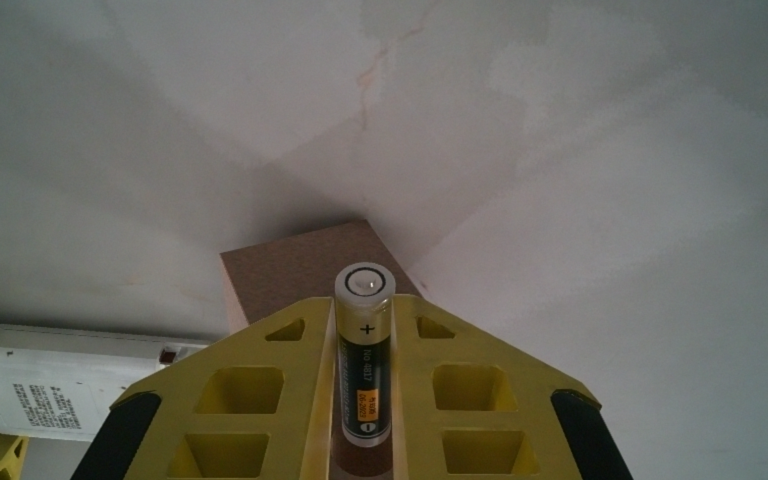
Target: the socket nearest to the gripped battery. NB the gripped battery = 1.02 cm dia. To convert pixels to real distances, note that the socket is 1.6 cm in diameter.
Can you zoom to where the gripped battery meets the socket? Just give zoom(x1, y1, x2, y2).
zoom(190, 210, 460, 480)
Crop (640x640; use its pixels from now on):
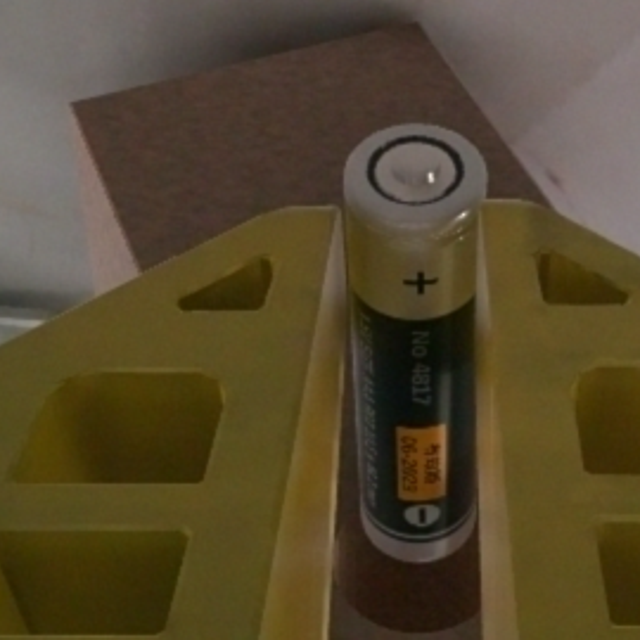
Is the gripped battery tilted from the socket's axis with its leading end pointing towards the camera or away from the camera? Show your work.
If it were straight, the gripped battery would be seen about 37° from end-on
It's seen about 33° from end-on
Its rear end leans 37 - 33 = 4° towards the camera, so its leading end points away from the camera
Answer: away
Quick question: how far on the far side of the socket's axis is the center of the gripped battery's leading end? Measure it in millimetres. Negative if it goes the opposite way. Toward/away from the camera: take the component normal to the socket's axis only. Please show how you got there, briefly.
Leading end at x=418, y=515, socket at x=417, y=557
Gap along the axis ≈ 8.9 mm
Pushed straight in, it lands at x=416, y=575
Its miss has a component of 18.2 px towards the camera
Scale that way ≈ 9.21 px/mm
Offset = 18.2 / 9.21 = 2.0 mm
Answer: -2.0
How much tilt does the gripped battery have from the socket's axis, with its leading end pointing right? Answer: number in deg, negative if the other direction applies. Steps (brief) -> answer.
Leading end at x=418, y=515
30 mm back along its center line: x=416, y=294
If it were straight, that would be at x=427, y=274
The difference has a component of 10.3 px left
At about 12.98 px/mm, that's 10.3 / 12.98 = 0.8 mm
Its rear end leans asin(0.8 / 30) = 2° that way, so its leading end points right
Answer: 2
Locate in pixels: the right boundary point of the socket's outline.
x=503, y=560
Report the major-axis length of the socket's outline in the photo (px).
171 px
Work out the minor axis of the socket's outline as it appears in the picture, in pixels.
144 px
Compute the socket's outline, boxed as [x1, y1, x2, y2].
[332, 488, 503, 633]
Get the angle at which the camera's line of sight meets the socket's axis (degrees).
36 degrees
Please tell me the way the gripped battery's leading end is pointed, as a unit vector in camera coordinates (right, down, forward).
[-0.01, 0.75, 0.66]
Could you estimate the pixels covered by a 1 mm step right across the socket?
10.7
